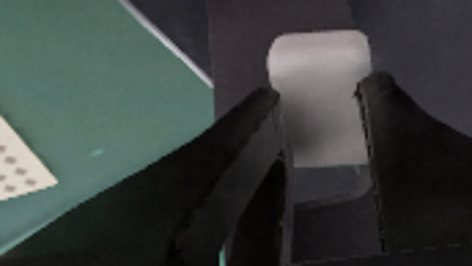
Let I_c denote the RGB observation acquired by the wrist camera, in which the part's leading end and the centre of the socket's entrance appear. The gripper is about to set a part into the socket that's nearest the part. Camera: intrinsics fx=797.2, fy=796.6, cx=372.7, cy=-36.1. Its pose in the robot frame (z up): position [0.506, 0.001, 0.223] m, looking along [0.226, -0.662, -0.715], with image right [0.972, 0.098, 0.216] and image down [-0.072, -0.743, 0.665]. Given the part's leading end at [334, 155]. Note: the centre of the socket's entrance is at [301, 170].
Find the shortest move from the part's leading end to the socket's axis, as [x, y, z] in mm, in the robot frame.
[-6.7, -1.3, 0.1]

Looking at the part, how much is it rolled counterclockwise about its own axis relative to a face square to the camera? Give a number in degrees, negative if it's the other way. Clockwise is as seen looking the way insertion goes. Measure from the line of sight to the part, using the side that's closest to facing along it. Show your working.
Across its leading end, its midline runs from [291, 157] to [378, 152]
Square to the camera, that would run from [291, 163] to [378, 147]
So it's rolled about 11° clockwise
Answer: -11

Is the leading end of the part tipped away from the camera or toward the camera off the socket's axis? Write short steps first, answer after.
If it were straight, the part would be seen about 33° from end-on
It's seen about 52° from end-on
Its rear end leans 52 - 33 = 19° away from the camera, so its leading end points toward the camera
Answer: toward

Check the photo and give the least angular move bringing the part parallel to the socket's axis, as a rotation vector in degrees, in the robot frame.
[18, 3, 2]

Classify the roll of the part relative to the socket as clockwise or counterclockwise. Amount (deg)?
clockwise, 12°

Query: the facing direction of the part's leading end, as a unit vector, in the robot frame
[0.14, -0.94, 0.31]

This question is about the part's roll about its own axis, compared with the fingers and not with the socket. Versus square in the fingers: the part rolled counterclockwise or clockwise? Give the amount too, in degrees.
clockwise, 6°

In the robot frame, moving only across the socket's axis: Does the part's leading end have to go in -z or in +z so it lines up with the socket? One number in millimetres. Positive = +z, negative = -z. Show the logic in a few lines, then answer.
Move right ≈ -6.9 mm, along [0.98, 0.18, -0.03]
Move away from the camera ≈ 0.2 mm, along [-0.03, -0.01, -1.00]
z: -6.9 × -0.03 + 0.2 × -1.0 = 0.0 mm
Answer: 0.0

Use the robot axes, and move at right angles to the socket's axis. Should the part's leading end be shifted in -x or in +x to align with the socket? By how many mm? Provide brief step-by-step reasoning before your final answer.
Move right ≈ -6.9 mm, along [0.98, 0.18, -0.03]
Move away from the camera ≈ 0.2 mm, along [-0.03, -0.01, -1.00]
x: -6.9 × 0.98 + 0.2 × -0.03 = -6.8 mm
Answer: -x, 6.8 mm

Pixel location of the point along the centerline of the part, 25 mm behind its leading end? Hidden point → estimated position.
[316, 44]

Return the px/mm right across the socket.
5.2

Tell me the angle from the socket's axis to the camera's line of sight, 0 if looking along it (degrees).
33°

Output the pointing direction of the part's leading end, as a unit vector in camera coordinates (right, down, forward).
[0.11, 0.90, 0.43]

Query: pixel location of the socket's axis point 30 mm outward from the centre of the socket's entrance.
[276, 73]

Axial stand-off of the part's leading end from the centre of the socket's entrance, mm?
2.3 mm

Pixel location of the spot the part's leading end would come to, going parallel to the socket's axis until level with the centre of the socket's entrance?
[336, 161]

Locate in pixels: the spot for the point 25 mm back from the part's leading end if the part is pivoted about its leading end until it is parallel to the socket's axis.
[318, 74]
